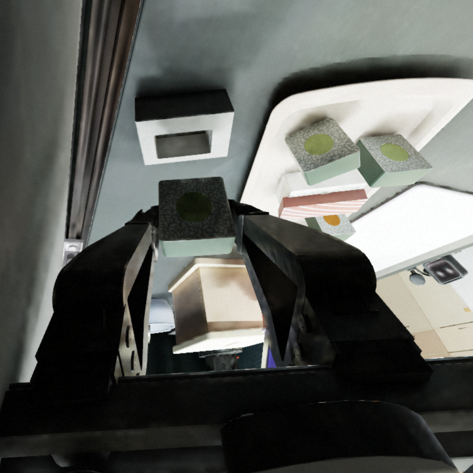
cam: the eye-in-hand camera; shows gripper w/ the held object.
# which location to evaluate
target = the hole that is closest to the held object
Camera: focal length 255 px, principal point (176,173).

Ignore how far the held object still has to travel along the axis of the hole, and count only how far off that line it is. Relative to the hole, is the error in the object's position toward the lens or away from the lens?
Away from the lens

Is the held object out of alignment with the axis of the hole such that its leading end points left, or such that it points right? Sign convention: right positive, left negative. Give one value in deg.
4

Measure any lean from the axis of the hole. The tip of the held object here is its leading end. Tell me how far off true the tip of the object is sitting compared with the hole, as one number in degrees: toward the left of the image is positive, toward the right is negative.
-4°

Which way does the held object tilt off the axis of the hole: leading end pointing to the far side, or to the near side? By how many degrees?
0°

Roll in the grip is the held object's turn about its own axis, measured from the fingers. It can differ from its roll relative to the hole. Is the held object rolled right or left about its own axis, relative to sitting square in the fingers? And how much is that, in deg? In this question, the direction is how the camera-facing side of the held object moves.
left, 1°

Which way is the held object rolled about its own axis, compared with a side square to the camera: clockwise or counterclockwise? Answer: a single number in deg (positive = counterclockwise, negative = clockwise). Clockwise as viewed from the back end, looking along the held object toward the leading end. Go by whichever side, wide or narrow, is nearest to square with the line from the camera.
-2

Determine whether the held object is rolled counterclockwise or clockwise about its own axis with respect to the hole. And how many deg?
counterclockwise, 1°

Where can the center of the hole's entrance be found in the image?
(183,144)

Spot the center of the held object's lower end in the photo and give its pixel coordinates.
(190,187)

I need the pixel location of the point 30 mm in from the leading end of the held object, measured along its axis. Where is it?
(195,234)

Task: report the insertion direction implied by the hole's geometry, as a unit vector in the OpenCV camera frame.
[-0.10, -0.77, 0.63]

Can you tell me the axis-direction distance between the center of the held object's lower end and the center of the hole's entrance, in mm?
34.1 mm

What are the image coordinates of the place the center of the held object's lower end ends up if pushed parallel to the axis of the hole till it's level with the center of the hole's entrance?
(183,147)

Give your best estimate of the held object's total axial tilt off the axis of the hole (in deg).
4°
